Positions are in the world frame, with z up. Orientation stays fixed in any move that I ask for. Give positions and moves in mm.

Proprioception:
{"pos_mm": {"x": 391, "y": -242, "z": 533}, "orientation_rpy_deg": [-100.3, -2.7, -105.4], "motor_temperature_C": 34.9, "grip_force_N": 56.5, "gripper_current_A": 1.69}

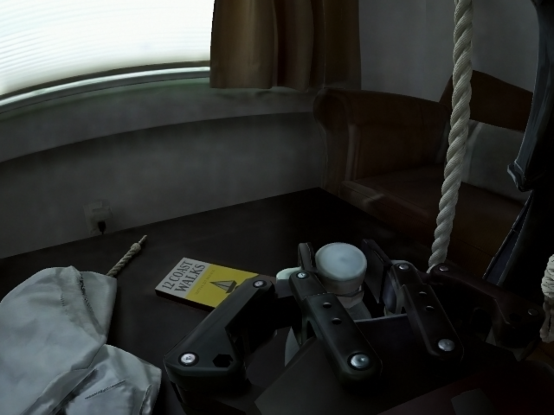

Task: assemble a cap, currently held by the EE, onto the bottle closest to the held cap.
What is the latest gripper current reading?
1.69 A
